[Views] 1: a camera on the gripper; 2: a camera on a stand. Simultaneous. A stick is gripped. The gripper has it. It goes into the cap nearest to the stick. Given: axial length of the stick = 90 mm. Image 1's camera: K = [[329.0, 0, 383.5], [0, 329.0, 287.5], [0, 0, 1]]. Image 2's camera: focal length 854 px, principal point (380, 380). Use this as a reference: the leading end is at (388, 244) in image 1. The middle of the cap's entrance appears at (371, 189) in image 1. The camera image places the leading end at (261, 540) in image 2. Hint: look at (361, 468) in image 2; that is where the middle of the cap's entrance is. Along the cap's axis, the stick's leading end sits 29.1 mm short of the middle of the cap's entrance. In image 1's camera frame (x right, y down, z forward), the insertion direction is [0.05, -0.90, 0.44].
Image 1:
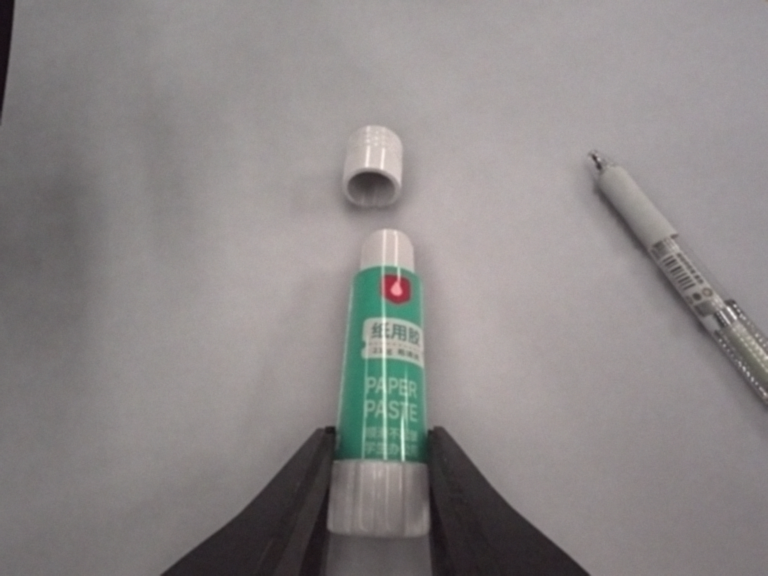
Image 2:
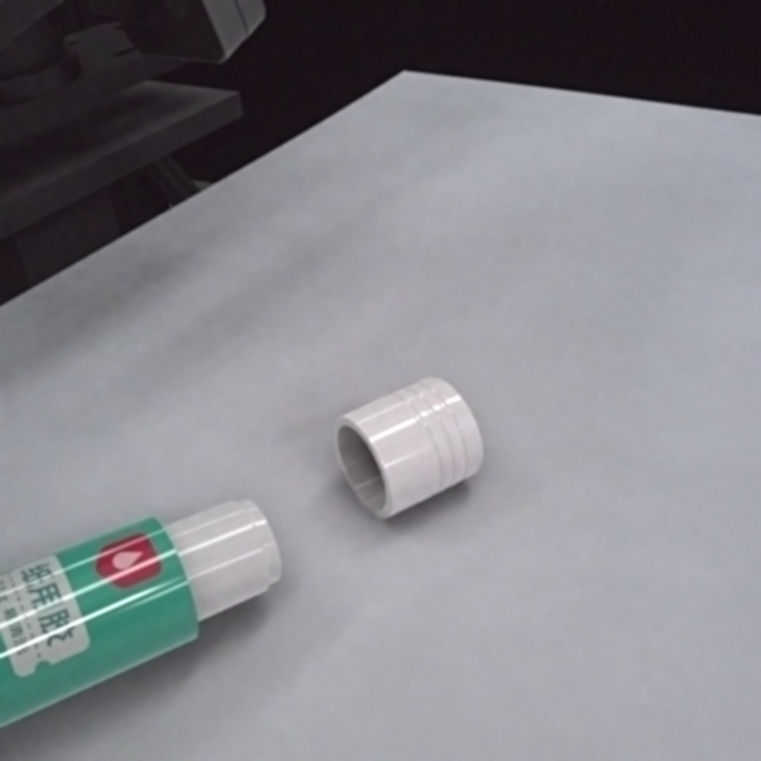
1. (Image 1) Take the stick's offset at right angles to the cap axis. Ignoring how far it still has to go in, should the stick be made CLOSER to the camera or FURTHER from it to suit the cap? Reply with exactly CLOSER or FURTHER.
FURTHER

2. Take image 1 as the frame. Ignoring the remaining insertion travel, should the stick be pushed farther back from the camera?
Yes.

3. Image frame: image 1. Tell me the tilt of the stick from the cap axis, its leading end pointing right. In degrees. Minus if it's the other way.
-1

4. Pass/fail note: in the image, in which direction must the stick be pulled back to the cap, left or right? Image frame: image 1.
Left

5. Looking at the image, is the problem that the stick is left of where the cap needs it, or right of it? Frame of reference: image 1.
It's right of it.

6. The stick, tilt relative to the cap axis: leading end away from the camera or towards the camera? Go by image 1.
Away

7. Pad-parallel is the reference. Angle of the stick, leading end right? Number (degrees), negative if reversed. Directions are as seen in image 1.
1
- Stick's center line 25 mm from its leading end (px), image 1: (386, 300)
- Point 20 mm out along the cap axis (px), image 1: (367, 227)
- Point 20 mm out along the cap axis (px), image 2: (282, 505)
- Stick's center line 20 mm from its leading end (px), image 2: (168, 578)
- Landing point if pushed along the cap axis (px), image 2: (380, 481)
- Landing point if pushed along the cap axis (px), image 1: (391, 187)
